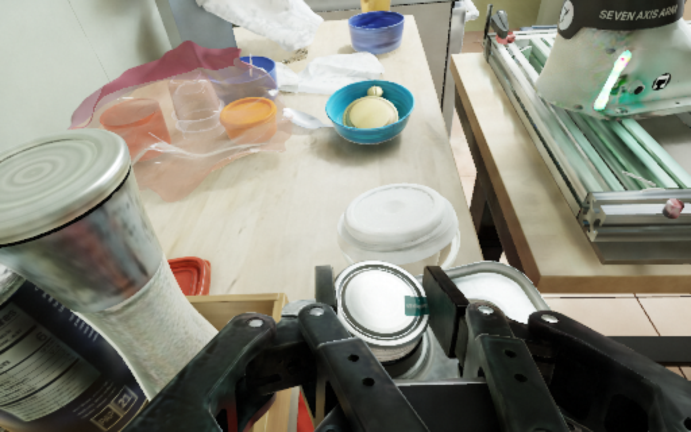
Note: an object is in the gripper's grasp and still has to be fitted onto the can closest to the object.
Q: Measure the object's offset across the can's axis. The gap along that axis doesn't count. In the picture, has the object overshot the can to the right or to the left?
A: It has overshot to the left.
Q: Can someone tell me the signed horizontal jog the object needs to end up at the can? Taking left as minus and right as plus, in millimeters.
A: +2.9 mm
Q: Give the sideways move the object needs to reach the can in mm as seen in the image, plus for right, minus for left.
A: +2.9 mm
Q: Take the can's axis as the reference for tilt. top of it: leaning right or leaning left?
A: right
